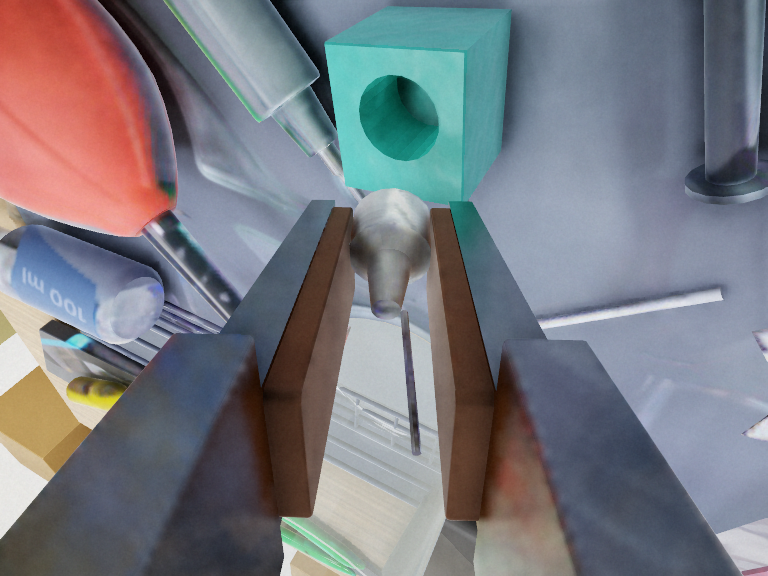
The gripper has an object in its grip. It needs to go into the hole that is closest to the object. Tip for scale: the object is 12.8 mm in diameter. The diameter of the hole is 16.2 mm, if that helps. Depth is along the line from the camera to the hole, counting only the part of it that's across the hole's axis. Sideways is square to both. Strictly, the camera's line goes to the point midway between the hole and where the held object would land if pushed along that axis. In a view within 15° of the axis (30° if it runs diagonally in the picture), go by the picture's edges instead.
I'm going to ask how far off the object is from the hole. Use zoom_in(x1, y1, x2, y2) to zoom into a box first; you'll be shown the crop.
zoom_in(110, 0, 580, 470)
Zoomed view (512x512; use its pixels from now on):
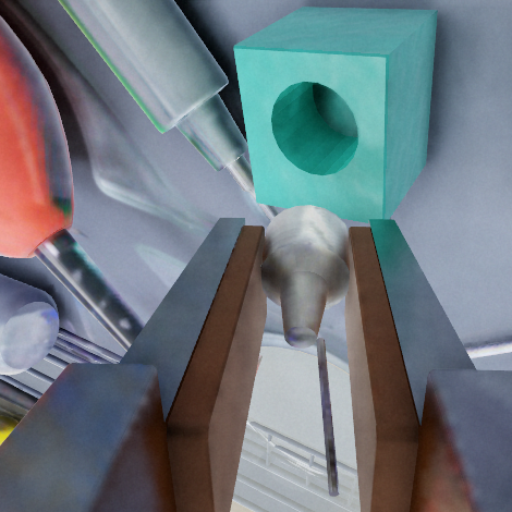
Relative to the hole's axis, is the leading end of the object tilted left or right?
Left
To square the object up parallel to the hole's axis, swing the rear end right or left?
Left
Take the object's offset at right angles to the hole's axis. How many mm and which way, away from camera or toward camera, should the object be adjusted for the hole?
1.4 mm toward the camera.
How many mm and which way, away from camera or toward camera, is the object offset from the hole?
1.4 mm away from the camera.
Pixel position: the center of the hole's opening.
(313, 130)
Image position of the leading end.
(307, 241)
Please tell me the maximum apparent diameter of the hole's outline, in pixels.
98
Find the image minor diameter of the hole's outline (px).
81
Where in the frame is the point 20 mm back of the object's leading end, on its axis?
(300, 338)
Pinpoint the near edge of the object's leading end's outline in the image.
(332, 212)
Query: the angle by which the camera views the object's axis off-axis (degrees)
38
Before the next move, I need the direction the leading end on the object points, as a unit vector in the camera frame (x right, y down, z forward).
[0.06, -0.71, 0.70]
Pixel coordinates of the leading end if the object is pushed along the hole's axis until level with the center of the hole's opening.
(355, 182)
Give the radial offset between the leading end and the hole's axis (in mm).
11.3
